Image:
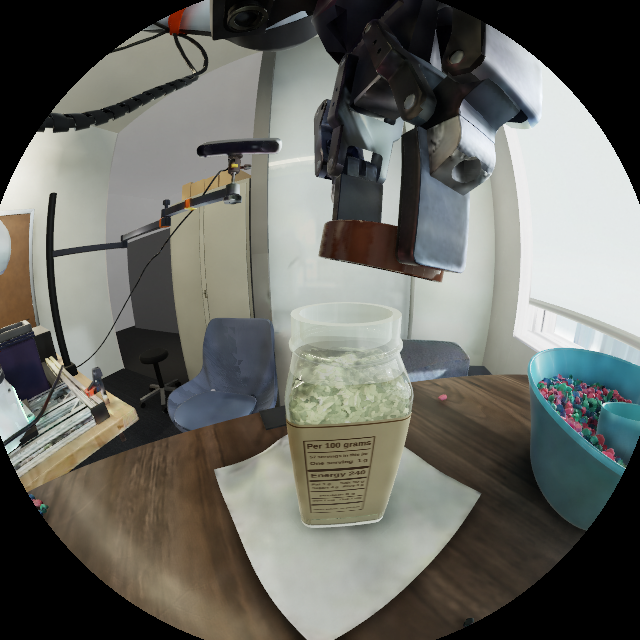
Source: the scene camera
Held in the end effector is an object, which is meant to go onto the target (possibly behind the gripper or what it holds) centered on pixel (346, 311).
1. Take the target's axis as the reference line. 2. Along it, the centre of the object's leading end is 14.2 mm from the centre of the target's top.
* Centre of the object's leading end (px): (380, 269)
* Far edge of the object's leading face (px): (376, 268)
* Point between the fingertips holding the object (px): (384, 267)
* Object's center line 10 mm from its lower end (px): (385, 241)
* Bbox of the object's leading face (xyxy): [318, 257, 441, 283]
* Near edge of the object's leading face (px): (386, 270)
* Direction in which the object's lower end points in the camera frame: [-0.16, 0.95, 0.25]
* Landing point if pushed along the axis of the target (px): (379, 308)
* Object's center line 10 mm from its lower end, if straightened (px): (380, 241)
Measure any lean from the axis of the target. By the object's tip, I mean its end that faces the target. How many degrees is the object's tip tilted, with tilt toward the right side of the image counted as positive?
-11°
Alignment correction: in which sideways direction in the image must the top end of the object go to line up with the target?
Left
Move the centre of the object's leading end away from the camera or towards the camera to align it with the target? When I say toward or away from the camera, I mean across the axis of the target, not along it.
Towards
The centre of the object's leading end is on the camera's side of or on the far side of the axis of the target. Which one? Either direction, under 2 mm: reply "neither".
Far side
